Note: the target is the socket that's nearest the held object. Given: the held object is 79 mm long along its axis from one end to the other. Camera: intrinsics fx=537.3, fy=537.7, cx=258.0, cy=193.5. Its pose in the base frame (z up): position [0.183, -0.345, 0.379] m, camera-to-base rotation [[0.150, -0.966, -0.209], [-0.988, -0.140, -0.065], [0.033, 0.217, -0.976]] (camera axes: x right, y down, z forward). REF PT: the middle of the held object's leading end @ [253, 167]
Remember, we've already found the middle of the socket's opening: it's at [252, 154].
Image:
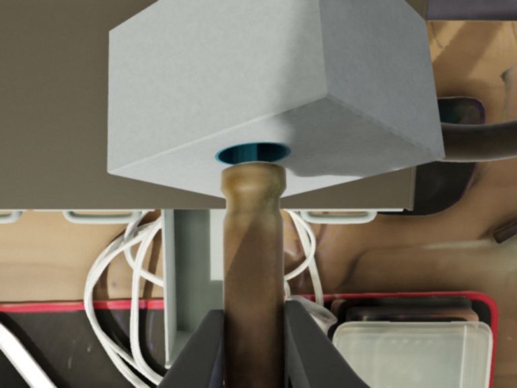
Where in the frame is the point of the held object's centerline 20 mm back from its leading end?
[257, 257]
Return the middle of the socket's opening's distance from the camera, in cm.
12.3 cm
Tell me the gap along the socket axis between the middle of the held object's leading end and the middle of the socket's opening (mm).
3.9
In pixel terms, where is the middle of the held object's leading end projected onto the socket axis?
[253, 170]
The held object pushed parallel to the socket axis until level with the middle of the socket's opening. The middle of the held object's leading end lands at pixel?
[252, 150]
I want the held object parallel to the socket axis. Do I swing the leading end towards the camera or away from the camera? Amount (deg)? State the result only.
1° away
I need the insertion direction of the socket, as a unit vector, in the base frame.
[0.88, 0.17, -0.44]
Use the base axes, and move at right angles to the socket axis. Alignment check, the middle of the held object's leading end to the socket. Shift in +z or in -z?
-z
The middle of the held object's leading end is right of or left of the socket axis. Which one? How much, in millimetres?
0.1 mm left
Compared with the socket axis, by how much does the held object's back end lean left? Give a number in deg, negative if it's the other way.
1
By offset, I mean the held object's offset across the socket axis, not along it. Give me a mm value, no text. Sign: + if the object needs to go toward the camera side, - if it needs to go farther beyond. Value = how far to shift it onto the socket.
-2.9
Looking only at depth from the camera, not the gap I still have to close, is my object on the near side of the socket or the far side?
It's on the near side.
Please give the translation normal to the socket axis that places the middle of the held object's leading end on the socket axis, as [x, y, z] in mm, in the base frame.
[-1.2, -0.4, -2.6]
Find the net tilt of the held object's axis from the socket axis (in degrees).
1
